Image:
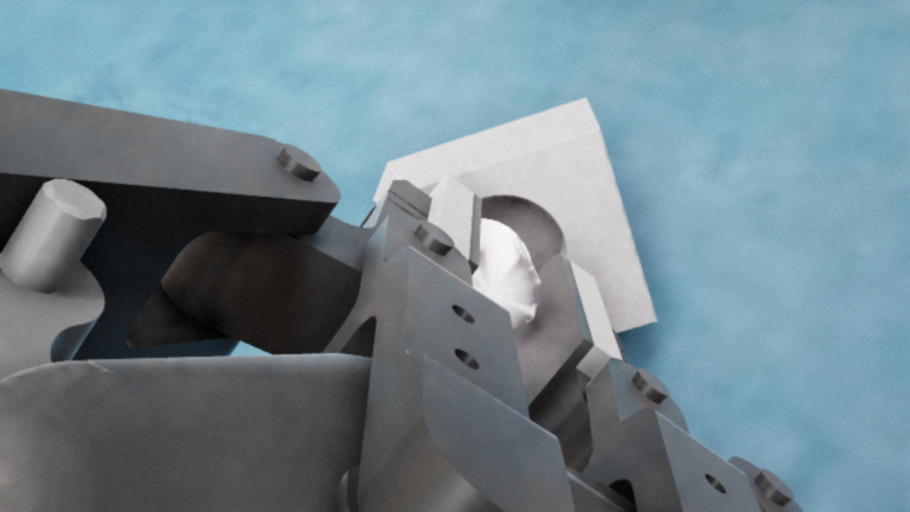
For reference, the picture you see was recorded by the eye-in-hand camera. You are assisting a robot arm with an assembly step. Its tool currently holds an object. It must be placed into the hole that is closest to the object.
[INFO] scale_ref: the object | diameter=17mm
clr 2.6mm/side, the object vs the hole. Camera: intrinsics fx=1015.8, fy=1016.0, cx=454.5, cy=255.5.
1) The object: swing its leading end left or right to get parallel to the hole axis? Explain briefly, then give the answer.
Leading end at [479, 268]
10 mm back along its center line: [485, 282]
If it were straight, that would be at [478, 290]
The difference has a component of 6.9 px right
At about 6.3 px/mm, that's 6.9 / 6.3 = 1.1 mm
Its rear end leans asin(1.1 / 10) = 6° that way, so its leading end points left
Answer: Right

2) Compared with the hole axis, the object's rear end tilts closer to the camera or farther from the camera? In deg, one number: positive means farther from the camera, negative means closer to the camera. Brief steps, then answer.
Leading end at [479, 268]
10 mm back along its center line: [485, 282]
If it were straight, that would be at [478, 290]
The difference has a component of 7.7 px closer to the camera
At about 5.86 px/mm, that's 7.7 / 5.86 = 1.3 mm
Its rear end leans asin(1.3 / 10) = 7° that way, so its leading end points farther from the camera
Answer: -7

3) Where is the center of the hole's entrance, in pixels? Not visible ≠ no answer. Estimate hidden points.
[502, 256]

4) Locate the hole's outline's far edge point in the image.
[502, 315]

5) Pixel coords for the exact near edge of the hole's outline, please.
[503, 194]

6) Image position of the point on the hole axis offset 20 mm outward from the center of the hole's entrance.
[504, 300]

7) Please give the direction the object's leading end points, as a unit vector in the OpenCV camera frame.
[-0.07, -0.21, 0.97]

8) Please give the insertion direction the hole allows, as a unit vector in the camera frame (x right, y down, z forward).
[0.03, -0.34, 0.94]

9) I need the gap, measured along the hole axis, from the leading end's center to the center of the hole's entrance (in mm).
5.2 mm

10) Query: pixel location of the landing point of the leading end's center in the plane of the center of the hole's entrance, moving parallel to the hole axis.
[479, 258]
